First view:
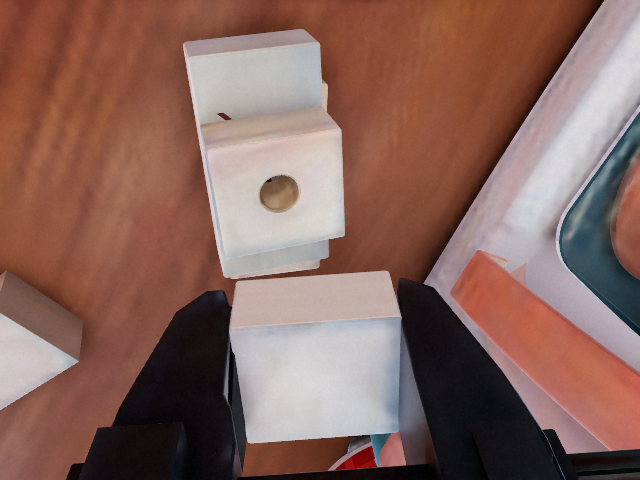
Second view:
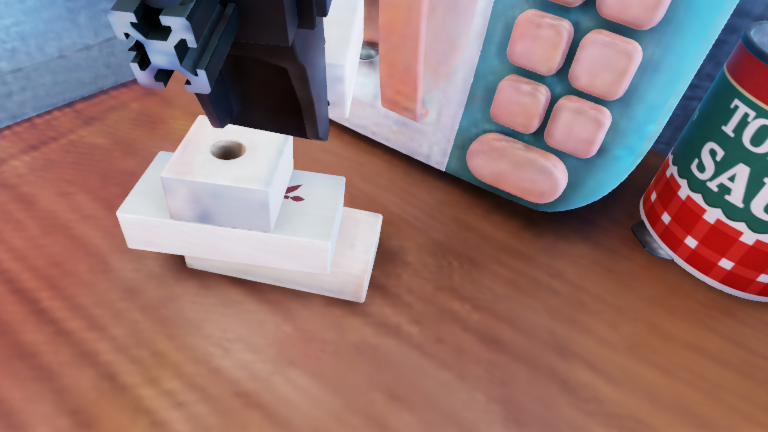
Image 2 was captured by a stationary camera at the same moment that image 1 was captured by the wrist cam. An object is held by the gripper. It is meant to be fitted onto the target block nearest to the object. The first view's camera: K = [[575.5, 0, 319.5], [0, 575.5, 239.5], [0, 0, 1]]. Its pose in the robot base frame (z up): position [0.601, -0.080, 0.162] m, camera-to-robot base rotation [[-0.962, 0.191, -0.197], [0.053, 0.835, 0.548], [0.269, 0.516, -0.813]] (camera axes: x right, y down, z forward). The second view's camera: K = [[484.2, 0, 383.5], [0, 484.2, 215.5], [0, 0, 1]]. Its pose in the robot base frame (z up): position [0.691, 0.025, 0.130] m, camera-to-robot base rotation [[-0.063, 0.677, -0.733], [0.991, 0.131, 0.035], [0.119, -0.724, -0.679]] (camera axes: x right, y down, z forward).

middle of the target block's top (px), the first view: [281, 196]
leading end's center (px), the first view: [316, 332]
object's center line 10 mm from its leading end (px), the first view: [318, 365]
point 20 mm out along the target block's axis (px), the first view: [302, 241]
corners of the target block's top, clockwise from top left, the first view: [205, 149], [342, 127], [346, 236], [225, 260]
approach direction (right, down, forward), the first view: [-0.27, -0.52, 0.81]
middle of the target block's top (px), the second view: [231, 149]
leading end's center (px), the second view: [297, 69]
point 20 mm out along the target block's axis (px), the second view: [224, 84]
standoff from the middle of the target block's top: 27.1 mm
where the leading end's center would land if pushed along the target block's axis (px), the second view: [297, 158]
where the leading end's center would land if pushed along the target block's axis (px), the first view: [287, 262]
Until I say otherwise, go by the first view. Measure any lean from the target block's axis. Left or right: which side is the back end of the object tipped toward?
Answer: Left
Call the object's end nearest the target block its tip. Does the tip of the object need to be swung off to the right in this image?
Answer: No.
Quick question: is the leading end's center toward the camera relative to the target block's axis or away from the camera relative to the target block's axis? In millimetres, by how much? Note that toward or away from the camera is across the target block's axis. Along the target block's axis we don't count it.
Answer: 18.0 mm away
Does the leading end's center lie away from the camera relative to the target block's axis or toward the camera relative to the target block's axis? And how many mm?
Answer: 18.0 mm away
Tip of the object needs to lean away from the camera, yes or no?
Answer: No
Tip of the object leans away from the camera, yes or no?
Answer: Yes
